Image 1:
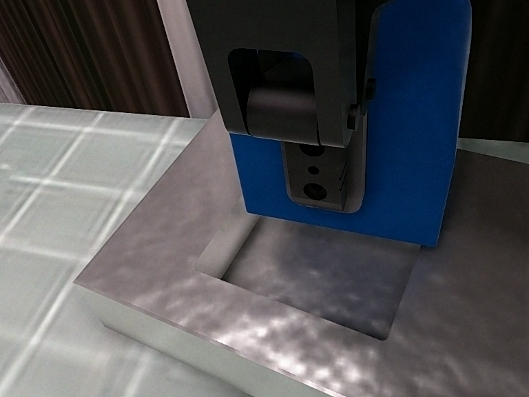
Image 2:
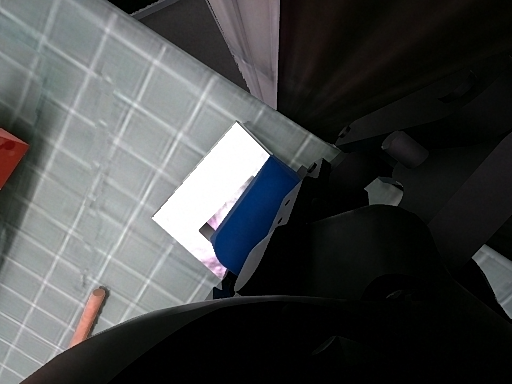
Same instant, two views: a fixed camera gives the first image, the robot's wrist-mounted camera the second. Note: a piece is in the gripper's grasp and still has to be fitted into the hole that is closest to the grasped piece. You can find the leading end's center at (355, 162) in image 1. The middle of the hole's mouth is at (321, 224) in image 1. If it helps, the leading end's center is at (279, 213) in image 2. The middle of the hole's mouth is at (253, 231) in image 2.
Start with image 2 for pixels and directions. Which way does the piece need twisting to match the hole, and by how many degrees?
Clockwise, 8°
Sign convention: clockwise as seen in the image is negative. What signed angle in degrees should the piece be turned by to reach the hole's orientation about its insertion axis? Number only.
-8
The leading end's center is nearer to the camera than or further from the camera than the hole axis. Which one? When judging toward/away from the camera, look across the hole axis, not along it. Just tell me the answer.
nearer
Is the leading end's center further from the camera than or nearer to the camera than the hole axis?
nearer
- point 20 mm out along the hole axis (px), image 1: (319, 184)
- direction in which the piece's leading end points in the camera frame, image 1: [0.12, 0.67, 0.73]
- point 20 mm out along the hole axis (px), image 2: (250, 242)
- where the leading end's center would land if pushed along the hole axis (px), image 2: (279, 210)
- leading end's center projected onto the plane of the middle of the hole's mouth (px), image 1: (355, 173)
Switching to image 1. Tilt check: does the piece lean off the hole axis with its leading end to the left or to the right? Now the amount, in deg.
0 degrees
